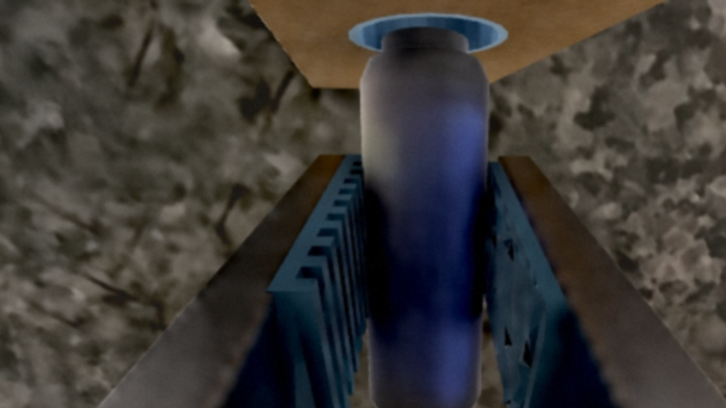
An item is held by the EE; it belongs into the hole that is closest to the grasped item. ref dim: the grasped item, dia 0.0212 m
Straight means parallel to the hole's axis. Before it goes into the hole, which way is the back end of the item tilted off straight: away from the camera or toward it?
The back end is tilted 4° toward the camera.
